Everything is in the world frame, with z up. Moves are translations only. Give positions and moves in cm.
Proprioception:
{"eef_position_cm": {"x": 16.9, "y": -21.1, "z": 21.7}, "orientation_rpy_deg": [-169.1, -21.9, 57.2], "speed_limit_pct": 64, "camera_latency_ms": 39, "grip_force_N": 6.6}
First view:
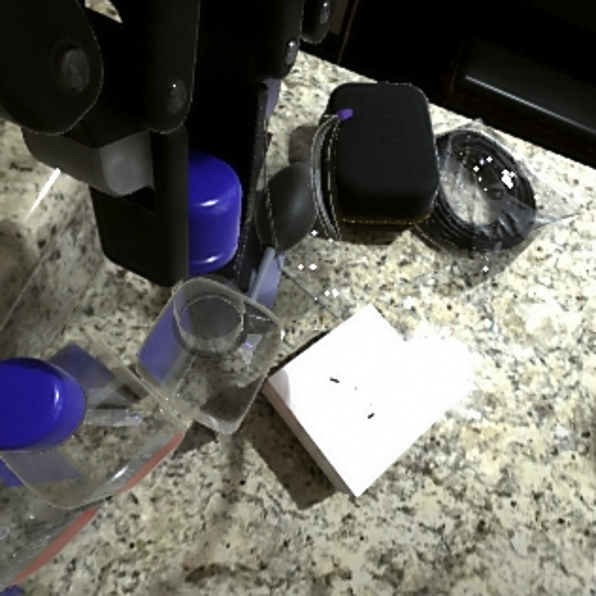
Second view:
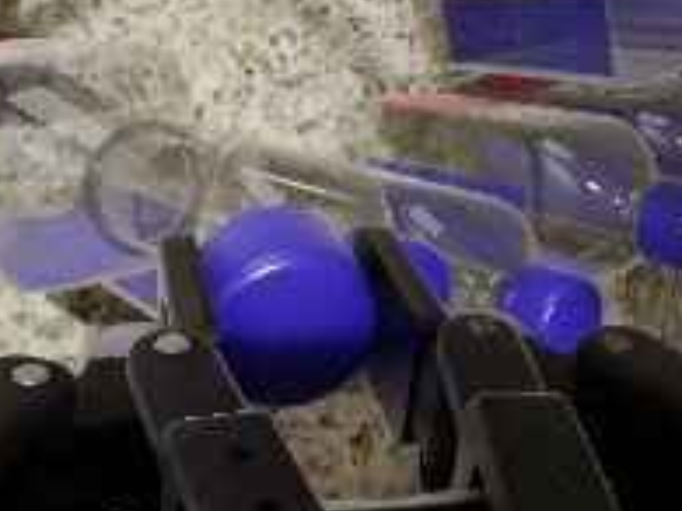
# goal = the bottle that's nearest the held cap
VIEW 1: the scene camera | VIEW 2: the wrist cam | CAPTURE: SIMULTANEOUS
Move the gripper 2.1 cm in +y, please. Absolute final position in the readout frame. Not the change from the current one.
{"x": 16.9, "y": -19.0, "z": 21.7}
